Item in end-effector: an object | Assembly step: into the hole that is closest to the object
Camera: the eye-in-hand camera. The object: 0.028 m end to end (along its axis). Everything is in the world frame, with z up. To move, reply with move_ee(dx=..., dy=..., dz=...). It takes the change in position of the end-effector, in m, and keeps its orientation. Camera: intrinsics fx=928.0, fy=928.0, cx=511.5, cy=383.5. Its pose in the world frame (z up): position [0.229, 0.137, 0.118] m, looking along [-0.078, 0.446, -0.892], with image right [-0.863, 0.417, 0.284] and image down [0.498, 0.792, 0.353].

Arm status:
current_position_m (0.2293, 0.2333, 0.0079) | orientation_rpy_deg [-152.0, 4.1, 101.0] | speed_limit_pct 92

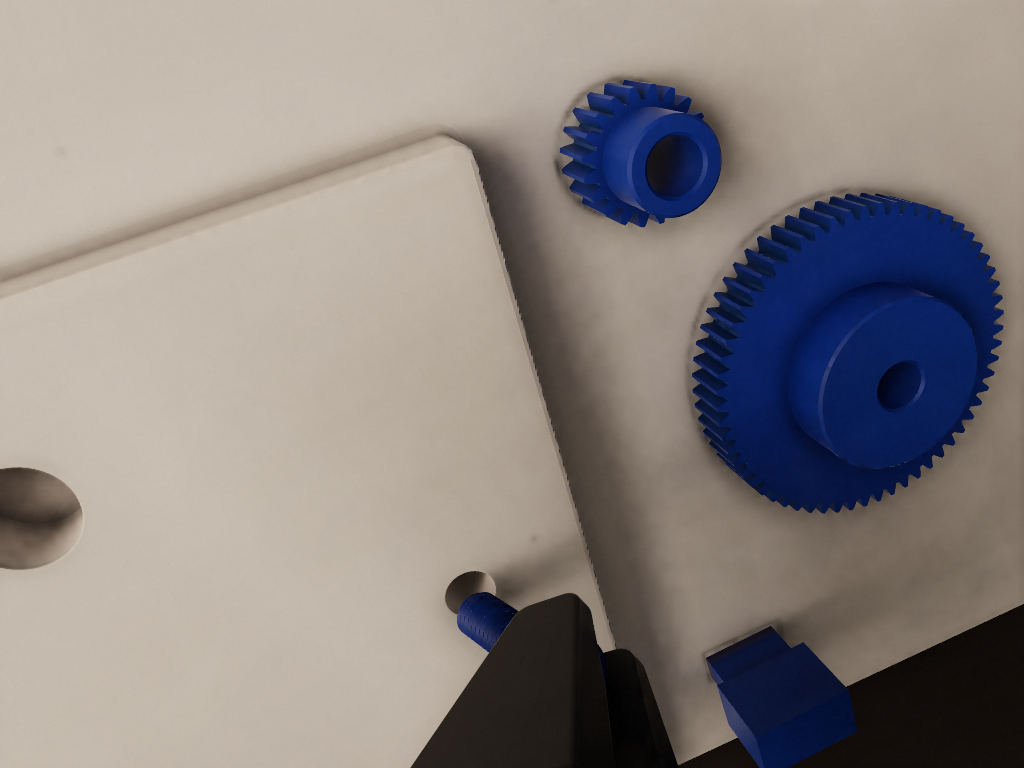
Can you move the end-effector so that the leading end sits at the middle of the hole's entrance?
move_ee(dx=-0.0003, dy=-0.0005, dz=-0.0051)

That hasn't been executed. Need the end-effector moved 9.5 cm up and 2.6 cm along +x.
move_ee(dx=0.0260, dy=0.0000, dz=0.0950)
